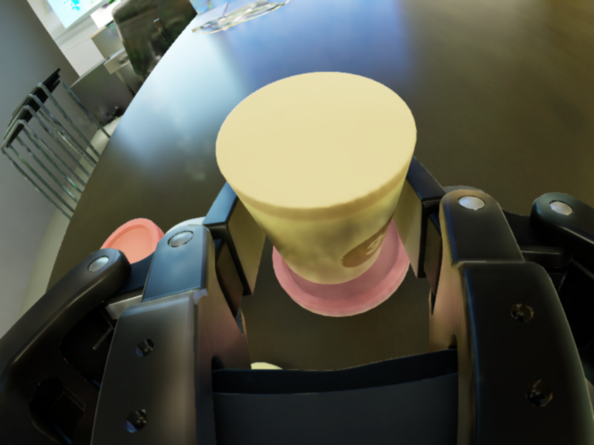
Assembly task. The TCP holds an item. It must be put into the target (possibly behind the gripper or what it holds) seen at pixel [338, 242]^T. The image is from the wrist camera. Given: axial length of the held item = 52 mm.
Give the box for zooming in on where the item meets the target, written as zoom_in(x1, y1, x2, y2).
zoom_in(180, 120, 460, 400)
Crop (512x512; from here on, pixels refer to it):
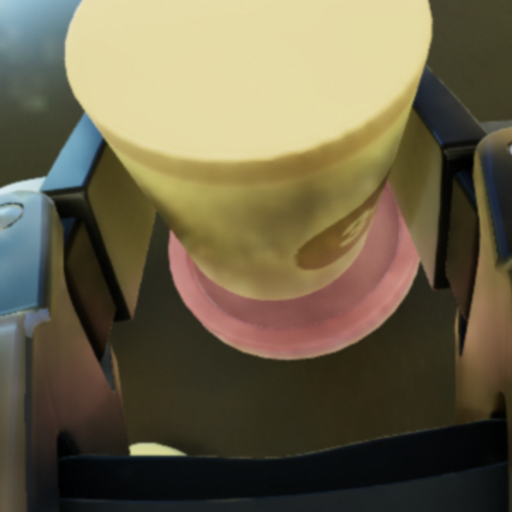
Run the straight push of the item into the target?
Not yet. Swing the item's rear end 7 degrees left and 6 degrees away from the camera, pivoting on its lower end. Shift the item 2.0 mm right. Then slide it straight in.
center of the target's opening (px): (290, 223)
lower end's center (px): (275, 212)
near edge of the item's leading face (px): (306, 296)
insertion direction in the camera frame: [0.30, 0.56, 0.77]
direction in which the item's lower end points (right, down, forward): [0.17, 0.52, 0.84]
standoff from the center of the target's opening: 5.8 mm
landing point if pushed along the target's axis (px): (281, 226)
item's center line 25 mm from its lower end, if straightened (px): (241, 131)
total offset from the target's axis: 2.0 mm
